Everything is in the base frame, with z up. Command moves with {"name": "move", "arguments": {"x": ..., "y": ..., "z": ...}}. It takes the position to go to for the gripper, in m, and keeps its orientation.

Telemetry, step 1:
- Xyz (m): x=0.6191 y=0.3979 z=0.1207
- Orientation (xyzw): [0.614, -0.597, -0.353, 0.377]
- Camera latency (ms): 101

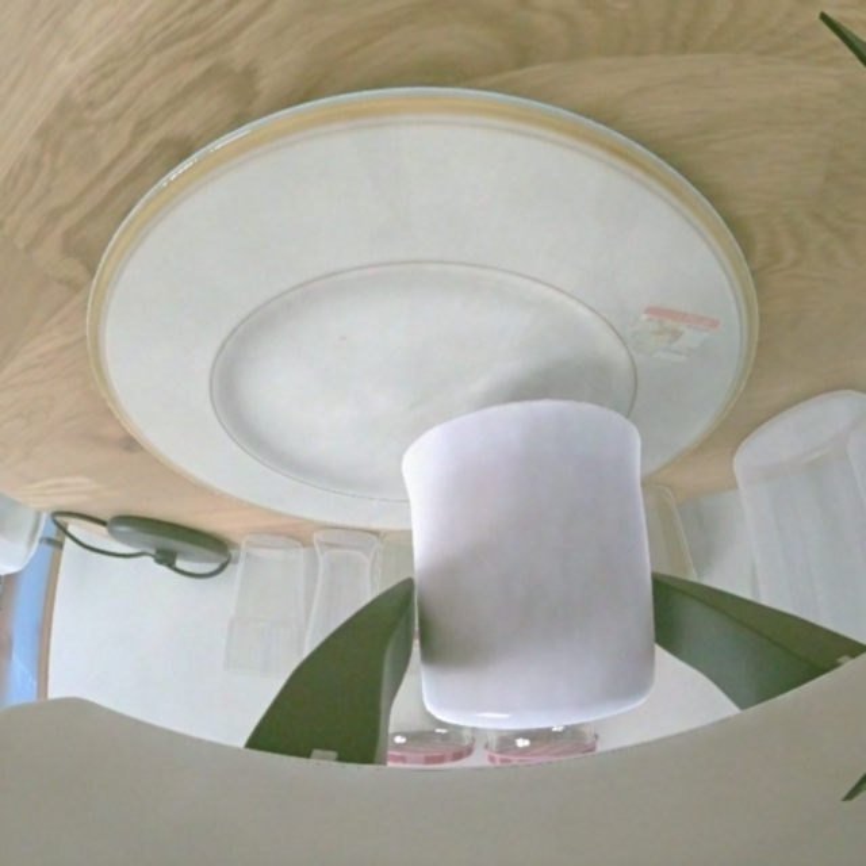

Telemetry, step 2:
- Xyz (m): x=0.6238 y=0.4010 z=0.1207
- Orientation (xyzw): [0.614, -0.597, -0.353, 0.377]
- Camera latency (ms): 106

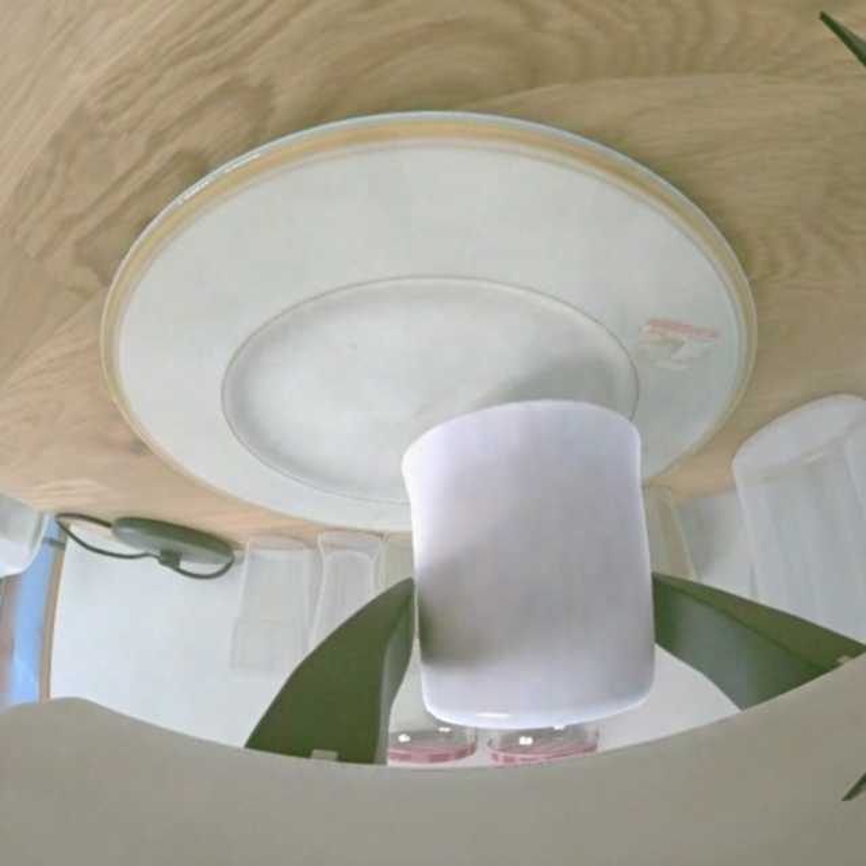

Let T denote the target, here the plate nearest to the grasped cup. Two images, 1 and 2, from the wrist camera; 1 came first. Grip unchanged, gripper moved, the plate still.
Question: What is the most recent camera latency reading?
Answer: 106 ms

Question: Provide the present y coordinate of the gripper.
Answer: 0.4010 m

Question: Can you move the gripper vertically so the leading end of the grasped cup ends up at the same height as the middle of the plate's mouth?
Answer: {"name": "move", "arguments": {"x": 0.6238, "y": 0.4010, "z": 0.1054}}

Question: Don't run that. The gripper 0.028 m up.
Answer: {"name": "move", "arguments": {"x": 0.6238, "y": 0.4010, "z": 0.1487}}
